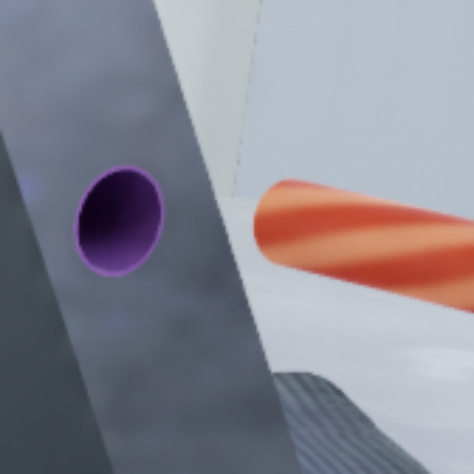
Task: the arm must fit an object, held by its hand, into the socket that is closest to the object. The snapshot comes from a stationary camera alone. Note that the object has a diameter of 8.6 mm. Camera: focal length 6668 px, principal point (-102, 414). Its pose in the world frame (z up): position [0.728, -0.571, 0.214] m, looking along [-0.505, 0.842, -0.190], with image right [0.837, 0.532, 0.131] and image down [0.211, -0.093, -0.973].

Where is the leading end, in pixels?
(284, 220)
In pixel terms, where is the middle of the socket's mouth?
(119, 221)
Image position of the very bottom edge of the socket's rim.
(102, 271)
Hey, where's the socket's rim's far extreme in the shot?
(157, 233)
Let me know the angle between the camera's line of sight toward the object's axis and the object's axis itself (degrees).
41
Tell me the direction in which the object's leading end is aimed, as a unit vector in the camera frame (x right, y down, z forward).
[-0.59, -0.18, 0.78]
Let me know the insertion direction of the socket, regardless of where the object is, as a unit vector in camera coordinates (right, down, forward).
[-0.59, -0.23, 0.78]
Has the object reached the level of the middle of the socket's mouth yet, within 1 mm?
No
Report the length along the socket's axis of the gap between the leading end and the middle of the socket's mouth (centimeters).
2.4
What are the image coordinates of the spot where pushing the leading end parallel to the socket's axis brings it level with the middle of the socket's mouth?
(135, 171)
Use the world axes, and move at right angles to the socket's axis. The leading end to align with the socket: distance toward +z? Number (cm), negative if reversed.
-0.5
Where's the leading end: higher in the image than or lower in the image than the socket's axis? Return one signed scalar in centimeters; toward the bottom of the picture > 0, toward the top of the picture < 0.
-0.5
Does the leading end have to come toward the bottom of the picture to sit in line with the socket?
Yes
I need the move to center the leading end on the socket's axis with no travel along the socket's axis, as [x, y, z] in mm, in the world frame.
[-0.4, -1.1, -5.1]
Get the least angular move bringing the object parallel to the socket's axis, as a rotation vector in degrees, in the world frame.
[1, 3, 0]
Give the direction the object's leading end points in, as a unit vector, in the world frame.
[-0.93, 0.36, -0.05]
